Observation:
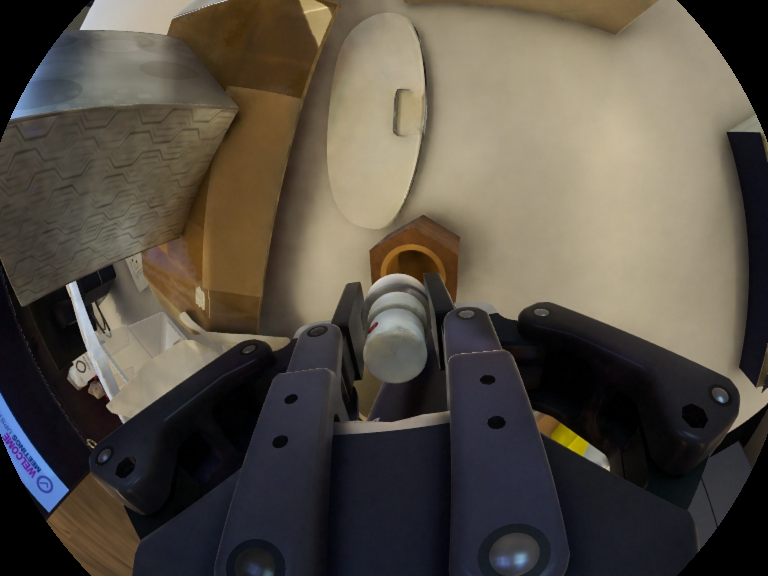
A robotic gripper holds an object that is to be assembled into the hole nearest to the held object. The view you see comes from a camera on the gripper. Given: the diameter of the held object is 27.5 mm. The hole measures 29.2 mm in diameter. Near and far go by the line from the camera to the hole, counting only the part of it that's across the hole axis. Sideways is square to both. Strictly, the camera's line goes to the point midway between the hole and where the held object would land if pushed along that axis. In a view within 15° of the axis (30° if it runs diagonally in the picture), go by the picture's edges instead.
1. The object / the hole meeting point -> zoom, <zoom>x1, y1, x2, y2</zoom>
<zoom>290, 240, 480, 430</zoom>
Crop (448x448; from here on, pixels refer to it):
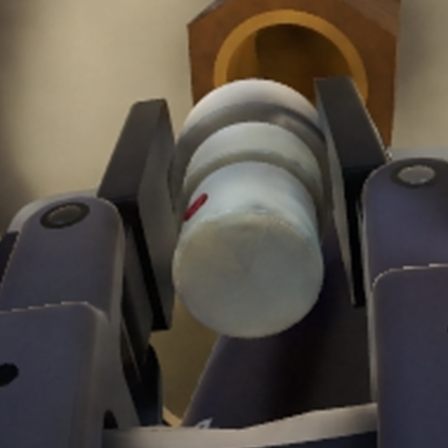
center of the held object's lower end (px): (254, 153)
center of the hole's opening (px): (289, 86)
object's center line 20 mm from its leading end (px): (254, 195)
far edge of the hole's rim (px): (262, 137)
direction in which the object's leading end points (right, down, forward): [0.05, -0.26, 0.97]
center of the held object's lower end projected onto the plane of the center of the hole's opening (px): (288, 88)

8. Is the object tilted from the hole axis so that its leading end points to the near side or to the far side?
far side

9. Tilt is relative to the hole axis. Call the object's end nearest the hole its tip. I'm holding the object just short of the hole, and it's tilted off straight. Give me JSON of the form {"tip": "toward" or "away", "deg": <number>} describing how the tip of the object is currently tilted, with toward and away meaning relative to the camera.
{"tip": "away", "deg": 14}

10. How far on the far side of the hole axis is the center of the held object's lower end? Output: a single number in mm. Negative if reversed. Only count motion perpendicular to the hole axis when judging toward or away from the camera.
1
